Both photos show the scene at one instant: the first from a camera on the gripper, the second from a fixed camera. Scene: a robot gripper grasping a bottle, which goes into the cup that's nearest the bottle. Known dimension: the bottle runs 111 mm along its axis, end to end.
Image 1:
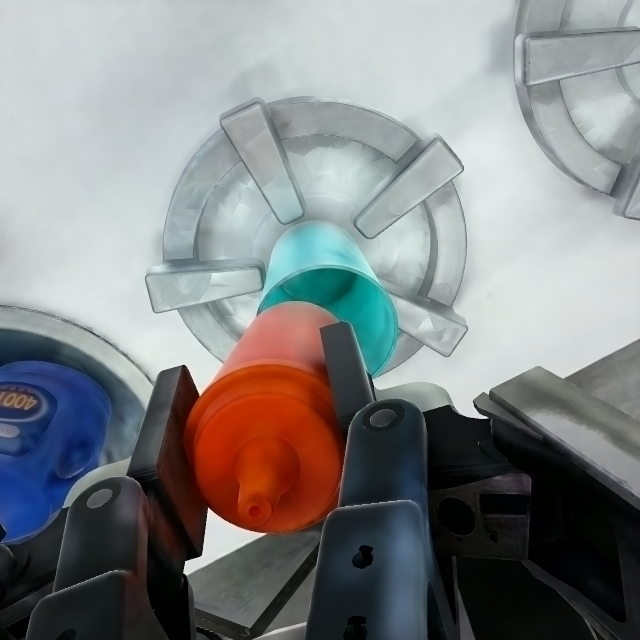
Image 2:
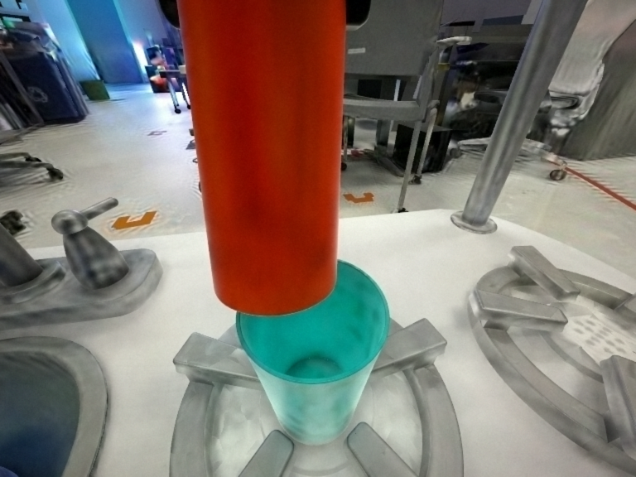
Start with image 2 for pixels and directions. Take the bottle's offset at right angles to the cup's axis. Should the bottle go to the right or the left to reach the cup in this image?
The right
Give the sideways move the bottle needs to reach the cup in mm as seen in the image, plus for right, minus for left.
+11 mm
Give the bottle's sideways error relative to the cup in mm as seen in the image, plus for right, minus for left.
-11 mm
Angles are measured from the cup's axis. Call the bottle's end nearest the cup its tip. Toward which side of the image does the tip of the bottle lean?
Left
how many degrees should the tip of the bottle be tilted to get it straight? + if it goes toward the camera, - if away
-14.6°
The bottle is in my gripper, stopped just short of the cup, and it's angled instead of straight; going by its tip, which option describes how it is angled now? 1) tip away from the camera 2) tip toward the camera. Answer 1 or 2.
2
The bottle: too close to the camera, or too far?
Too far
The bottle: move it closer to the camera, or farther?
Closer
